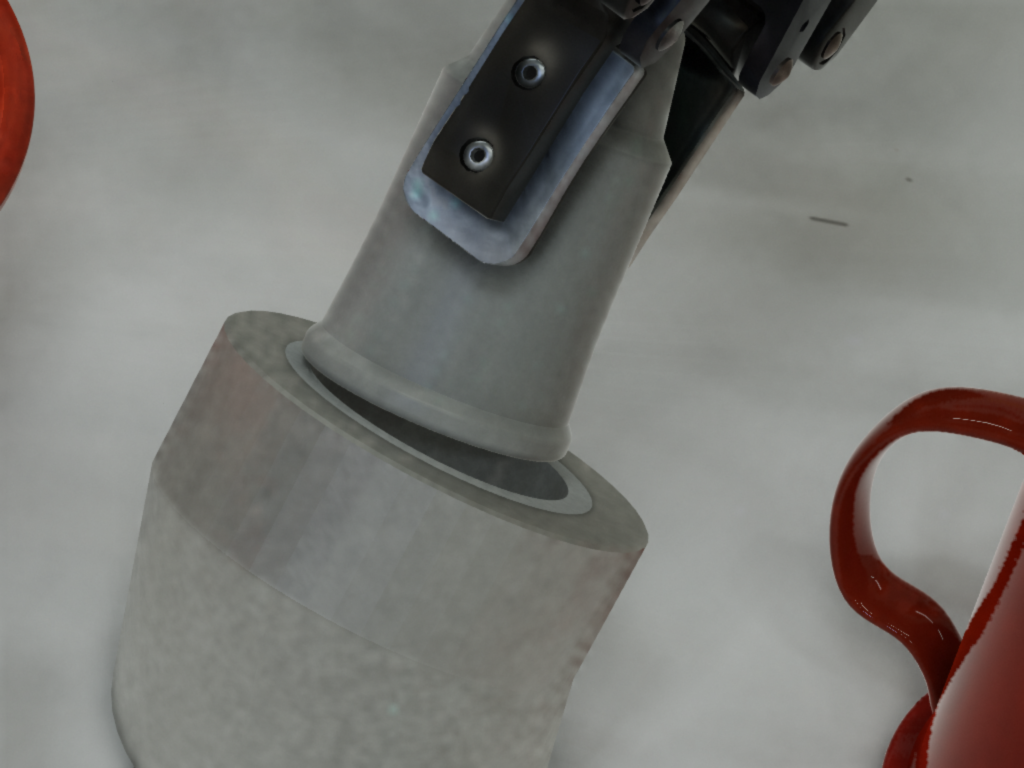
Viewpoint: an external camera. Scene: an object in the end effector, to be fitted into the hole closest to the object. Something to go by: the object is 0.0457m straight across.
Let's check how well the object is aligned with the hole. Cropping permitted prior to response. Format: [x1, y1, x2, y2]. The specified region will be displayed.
[140, 100, 720, 680]
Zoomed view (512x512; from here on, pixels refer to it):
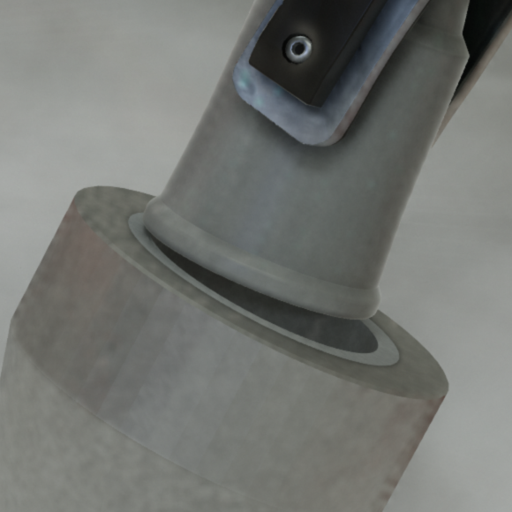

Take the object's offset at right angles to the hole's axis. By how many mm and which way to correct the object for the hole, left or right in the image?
2.7 mm right

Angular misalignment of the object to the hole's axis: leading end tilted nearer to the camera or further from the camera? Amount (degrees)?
nearer, 2°

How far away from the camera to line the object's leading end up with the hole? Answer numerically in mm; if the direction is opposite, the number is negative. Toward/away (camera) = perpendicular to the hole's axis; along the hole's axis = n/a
-0.1

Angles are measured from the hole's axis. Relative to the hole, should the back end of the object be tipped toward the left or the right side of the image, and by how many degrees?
Toward the right side, 5 degrees

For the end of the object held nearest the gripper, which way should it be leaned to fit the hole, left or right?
right
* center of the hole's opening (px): (264, 287)
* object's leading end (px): (256, 270)
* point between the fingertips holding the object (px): (322, 133)
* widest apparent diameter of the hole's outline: 256 px
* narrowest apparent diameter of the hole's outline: 54 px
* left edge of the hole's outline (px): (150, 227)
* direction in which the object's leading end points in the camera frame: [-0.39, 0.91, 0.16]
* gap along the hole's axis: 2.2 mm
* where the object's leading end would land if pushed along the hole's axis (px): (251, 280)
